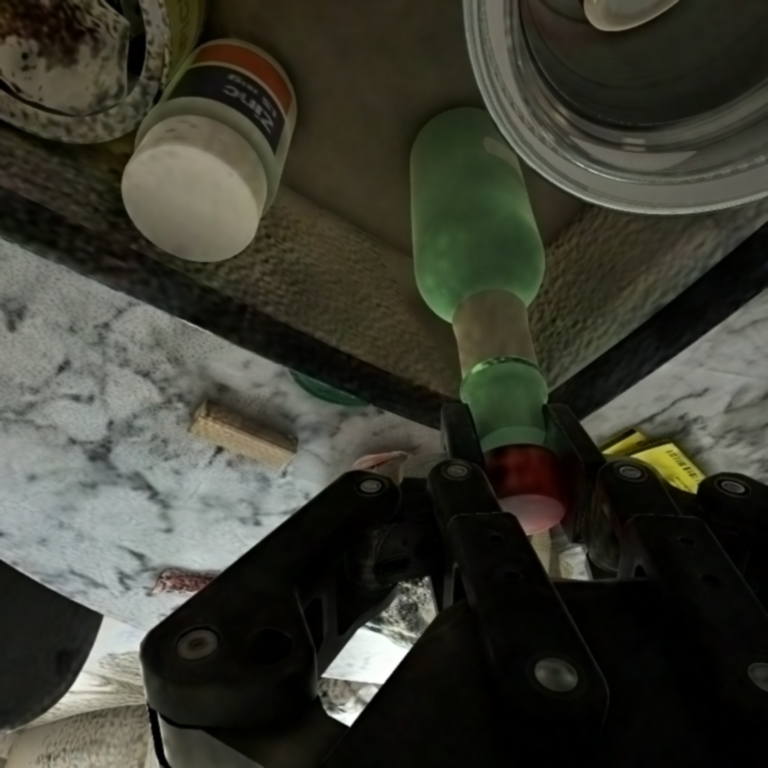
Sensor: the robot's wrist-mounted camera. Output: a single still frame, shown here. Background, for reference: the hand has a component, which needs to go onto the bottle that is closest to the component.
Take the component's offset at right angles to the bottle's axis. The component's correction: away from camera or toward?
Away from the camera.
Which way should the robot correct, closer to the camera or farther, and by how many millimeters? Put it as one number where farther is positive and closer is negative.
+9 mm
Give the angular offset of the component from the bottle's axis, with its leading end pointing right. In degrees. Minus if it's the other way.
-0.3
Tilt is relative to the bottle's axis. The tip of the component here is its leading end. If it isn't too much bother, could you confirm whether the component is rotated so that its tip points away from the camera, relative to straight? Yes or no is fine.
No
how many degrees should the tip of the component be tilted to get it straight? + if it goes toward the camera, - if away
-3.2°
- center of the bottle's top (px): [514, 450]
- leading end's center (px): [512, 469]
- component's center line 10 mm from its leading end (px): [518, 503]
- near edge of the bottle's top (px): [509, 425]
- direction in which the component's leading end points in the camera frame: [-0.01, -0.76, 0.65]
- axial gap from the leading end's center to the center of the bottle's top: 12 mm
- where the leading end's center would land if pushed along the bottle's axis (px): [505, 431]
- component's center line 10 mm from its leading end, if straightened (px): [517, 502]
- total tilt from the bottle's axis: 3.2°
